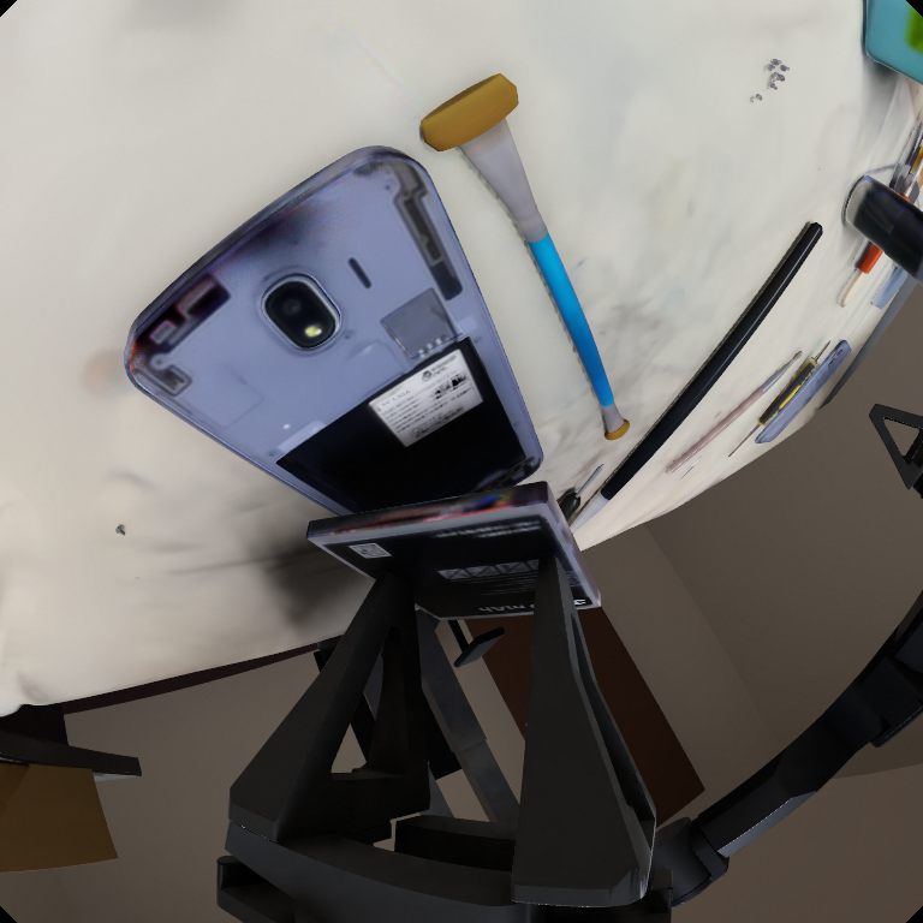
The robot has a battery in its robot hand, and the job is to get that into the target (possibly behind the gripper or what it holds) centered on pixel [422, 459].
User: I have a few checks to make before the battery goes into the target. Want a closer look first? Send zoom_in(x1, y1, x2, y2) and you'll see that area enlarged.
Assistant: zoom_in(260, 270, 750, 760)
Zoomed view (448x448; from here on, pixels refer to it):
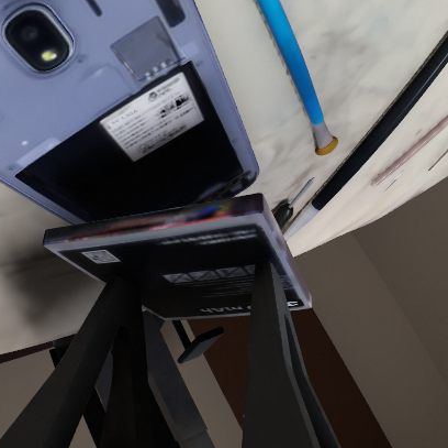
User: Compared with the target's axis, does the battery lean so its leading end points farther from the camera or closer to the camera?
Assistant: Farther
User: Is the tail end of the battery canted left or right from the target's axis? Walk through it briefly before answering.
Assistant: Leading end at [198, 271]
10 mm back along its center line: [196, 300]
If it were straight, that would be at [212, 297]
The difference has a component of 14.6 px left
At about 3.2 px/mm, that's 14.6 / 3.2 = 4.6 mm
Its tail end leans asin(4.6 / 10) = 27° that way, so its leading end points right
Final answer: Left
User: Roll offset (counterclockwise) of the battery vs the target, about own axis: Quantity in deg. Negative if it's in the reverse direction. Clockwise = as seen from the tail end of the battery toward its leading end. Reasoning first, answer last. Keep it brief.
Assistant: Across its leading end, its midline runs from [116, 278] to [294, 258]
Matched to the target, that would run from [114, 277] to [295, 260]
So it's rolled about 3° counterclockwise
Final answer: +3
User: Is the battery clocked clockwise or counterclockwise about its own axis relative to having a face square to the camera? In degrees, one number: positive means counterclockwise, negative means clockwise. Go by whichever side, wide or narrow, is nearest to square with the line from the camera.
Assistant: +23
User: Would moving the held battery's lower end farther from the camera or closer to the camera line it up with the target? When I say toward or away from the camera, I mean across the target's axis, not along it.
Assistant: Farther
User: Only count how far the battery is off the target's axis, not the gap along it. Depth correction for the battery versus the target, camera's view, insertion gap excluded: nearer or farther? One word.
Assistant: farther
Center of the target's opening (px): [149, 173]
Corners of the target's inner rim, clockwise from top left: [12, 176], [192, 58], [244, 171], [123, 244]
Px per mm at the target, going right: 2.7
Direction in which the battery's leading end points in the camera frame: [0.06, -0.82, 0.57]
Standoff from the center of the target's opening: 43.1 mm
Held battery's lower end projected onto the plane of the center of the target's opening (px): [148, 170]
